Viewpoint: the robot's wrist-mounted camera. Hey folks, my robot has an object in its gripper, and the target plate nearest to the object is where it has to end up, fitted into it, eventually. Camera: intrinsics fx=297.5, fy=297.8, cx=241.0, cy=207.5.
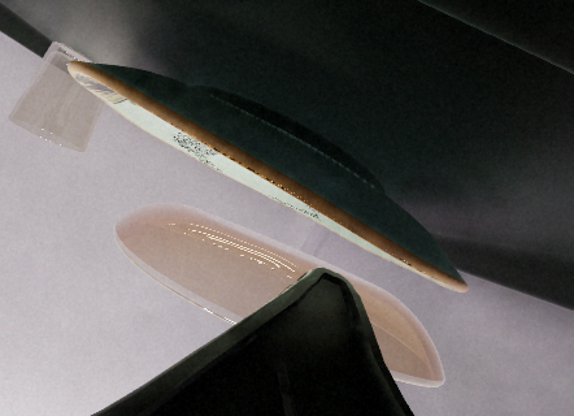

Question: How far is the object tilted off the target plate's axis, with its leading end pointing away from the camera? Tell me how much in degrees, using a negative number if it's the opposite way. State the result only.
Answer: 5

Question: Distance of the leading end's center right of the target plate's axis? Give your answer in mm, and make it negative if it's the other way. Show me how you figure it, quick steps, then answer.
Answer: Leading end at [276, 242], target plate at [255, 180]
Gap along the axis ≈ 23.2 mm
Pushed straight in, it lands at [298, 201]
Its miss has a component of 47.8 px right
Scale that way ≈ 1.89 px/mm
Offset = 47.8 / 1.89 = 25.3 mm
Answer: 25.3

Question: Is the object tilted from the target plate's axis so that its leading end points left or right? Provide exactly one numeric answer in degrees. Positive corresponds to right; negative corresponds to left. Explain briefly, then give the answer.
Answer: Leading end at [276, 242]
20 mm back along its center line: [260, 279]
If it were straight, that would be at [257, 277]
The difference has a component of 4.0 px right
At about 2.02 px/mm, that's 4.0 / 2.02 = 2.0 mm
Its rear end leans asin(2.0 / 20) = 6° that way, so its leading end points left
Answer: -6

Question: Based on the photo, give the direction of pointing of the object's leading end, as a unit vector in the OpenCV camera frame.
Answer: [0.39, -0.92, 0.03]

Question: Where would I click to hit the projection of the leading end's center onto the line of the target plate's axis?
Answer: [236, 216]
